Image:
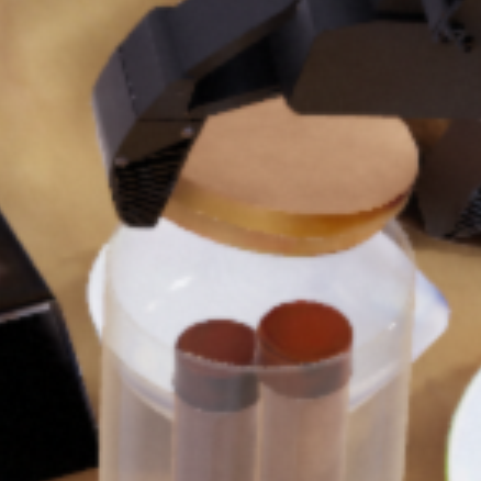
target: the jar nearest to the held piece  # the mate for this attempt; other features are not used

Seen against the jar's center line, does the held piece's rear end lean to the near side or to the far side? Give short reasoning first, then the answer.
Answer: If it were straight, the held piece would be seen about 50° from end-on
It's seen about 60° from end-on
Its rear end leans 60 - 50 = 10° to the far side, so its lower end points to the near side
Answer: Far side

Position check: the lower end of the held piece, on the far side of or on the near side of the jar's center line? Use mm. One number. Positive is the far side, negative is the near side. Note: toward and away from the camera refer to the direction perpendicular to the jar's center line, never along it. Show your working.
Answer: Lower end at [245, 175], jar at [261, 266]
Gap along the axis ≈ 27.6 mm
Pushed straight in, it lands at [243, 242]
Its miss has a component of 22.6 px to the far side
Scale that way ≈ 2.08 px/mm
Offset = 22.6 / 2.08 = 10.9 mm
Answer: 10.9

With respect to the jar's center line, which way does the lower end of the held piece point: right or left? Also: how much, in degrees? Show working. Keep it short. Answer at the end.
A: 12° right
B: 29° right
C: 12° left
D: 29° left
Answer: Lower end at [245, 175]
20 mm back along its center line: [262, 122]
If it were straight, that would be at [248, 126]
The difference has a component of 13.9 px right
At about 3.24 px/mm, that's 13.9 / 3.24 = 4.3 mm
Its rear end leans asin(4.3 / 20) = 12° that way, so its lower end points left
Answer: C

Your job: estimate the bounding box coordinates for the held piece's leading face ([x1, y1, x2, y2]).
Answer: [104, 96, 386, 258]

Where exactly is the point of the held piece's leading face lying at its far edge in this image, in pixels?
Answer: [244, 102]

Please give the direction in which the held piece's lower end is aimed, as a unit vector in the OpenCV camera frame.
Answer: [-0.30, 0.81, 0.50]
